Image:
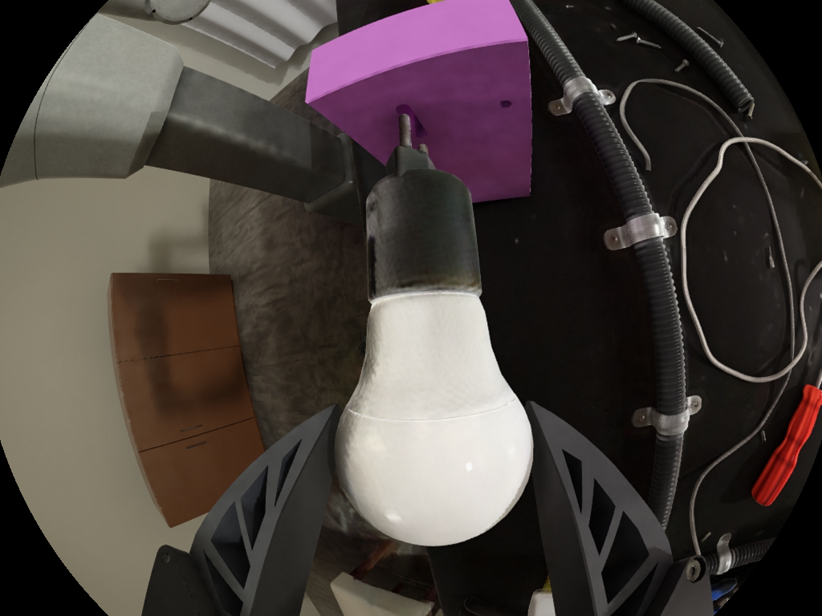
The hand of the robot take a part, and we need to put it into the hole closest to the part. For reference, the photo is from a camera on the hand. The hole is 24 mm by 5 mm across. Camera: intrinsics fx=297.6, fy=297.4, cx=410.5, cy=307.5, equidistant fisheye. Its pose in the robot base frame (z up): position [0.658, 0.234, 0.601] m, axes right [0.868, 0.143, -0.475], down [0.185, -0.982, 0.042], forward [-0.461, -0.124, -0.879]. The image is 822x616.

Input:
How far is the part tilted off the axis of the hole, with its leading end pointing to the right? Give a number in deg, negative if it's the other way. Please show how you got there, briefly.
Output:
Leading end at (413, 132)
50 mm back along its center line: (423, 259)
If it were straight, that would be at (424, 264)
The difference has a component of 1.0 px to the left
At about 3.18 px/mm, that's 1.0 / 3.18 = 0.3 mm
Its rear end leans asin(0.3 / 50) = 0° that way
Answer: 0
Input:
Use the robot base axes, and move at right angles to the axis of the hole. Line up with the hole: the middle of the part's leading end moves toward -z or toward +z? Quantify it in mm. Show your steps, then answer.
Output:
Move to the right ≈ 0.1 mm, along [0.88, 0.22, -0.43]
Move away from the viewer ≈ -2.8 mm, along [-0.41, -0.10, -0.91]
z: 0.1 × -0.43 + -2.8 × -0.91 = 2.5 mm
Answer: +z, 2.5 mm
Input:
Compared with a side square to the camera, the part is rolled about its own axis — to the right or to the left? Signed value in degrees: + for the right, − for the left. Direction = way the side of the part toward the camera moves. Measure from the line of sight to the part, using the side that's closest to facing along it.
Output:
-18
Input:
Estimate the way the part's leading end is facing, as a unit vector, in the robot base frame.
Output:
[-0.29, 0.95, -0.13]
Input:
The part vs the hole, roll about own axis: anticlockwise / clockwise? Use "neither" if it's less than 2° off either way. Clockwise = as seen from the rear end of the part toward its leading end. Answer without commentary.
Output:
neither
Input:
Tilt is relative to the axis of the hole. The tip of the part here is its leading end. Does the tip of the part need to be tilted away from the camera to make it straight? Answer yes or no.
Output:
no
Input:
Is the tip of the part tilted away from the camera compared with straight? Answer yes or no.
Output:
yes
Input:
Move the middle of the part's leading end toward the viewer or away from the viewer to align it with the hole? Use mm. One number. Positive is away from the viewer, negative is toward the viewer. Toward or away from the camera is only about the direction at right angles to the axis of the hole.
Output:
-2.8
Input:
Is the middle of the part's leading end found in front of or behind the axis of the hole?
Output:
behind
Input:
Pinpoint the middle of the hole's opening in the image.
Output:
(412, 122)
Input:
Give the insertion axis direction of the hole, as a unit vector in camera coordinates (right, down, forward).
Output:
[-0.07, -1.00, -0.01]
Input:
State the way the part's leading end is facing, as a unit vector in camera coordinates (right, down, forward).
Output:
[-0.06, -0.99, 0.13]
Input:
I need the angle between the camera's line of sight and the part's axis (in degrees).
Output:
49°
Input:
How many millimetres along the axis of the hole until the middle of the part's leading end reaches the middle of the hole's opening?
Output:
2.7 mm
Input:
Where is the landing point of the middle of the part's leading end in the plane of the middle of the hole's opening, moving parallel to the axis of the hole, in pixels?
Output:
(413, 126)
